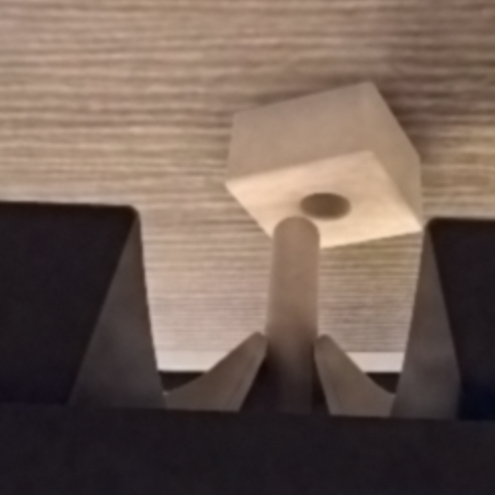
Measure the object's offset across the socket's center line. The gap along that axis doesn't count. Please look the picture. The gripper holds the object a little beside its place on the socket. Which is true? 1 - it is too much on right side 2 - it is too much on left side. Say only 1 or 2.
2
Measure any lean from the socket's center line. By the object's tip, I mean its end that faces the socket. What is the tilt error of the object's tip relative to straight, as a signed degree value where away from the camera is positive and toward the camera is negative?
+18°
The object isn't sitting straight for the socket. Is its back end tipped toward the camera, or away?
Toward
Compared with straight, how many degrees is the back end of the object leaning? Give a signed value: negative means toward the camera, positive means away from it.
-18°
